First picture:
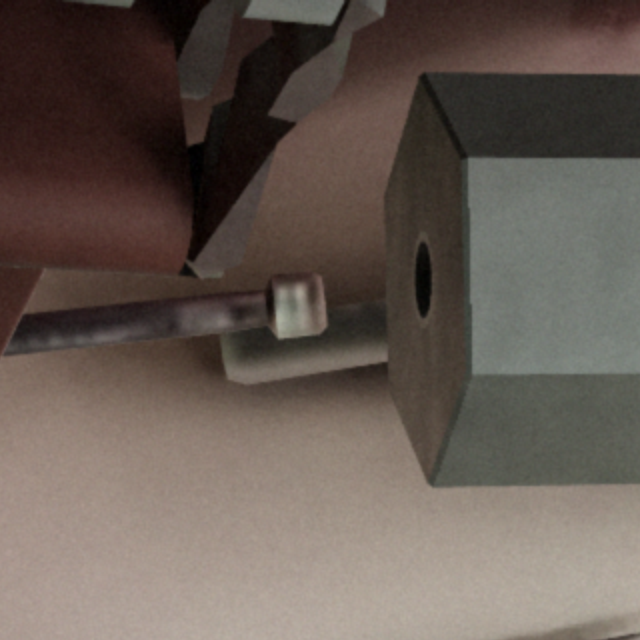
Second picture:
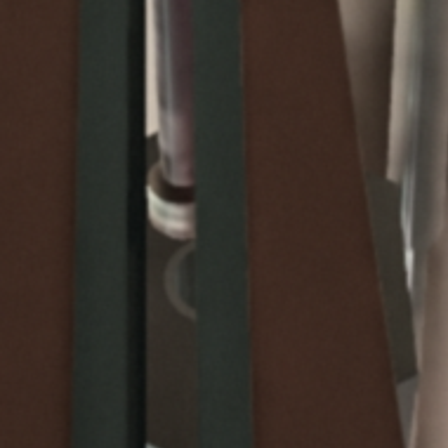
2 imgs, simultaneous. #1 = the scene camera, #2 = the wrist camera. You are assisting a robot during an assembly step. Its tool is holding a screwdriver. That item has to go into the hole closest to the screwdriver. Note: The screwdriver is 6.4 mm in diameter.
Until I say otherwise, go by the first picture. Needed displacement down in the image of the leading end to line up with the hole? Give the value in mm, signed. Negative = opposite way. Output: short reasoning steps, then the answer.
Leading end at (324, 301), hole at (423, 279)
Gap along the axis ≈ 10.5 mm
Pushed straight in, it lands at (426, 301)
Its miss has a component of 21.3 px down in the image
Scale that way ≈ 9.95 px/mm
Offset = 21.3 / 9.95 = 2.1 mm
Answer: -2.1

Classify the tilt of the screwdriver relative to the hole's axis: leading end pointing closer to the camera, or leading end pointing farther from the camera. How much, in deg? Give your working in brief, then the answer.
If it were straight, the screwdriver would be seen about 79° from end-on
It's seen about 88° from end-on
Its rear end leans 88 - 79 = 9° farther from the camera, so its leading end points closer to the camera
Answer: 9° closer

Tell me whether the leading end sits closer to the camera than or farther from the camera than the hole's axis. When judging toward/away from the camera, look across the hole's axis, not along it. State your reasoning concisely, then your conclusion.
The first picture: leading end at (324, 301), hole at (423, 279)
The second picture: leading end at (185, 218), hole at (216, 278)
Let g be the gap along the axis, d the offset away from the first picture's camera, and s the offset downward in the first picture
s ≈ 2.1 mm
In the first picture it looks 9.9 mm out along the axis: 0.98 g + 0.22 d = 9.9
In the second picture it looks 5.5 mm out along the axis: 0.53 g + 0.71 d + 0.47 s = 5.5
Solving: g = 10.4 mm, d = -1.4 mm
Answer: Closer
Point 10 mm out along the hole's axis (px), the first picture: (325, 280)
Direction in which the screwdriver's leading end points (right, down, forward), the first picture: [0.99, -0.11, 0.09]
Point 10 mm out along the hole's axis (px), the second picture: (214, 219)
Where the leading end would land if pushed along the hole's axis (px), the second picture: (188, 280)
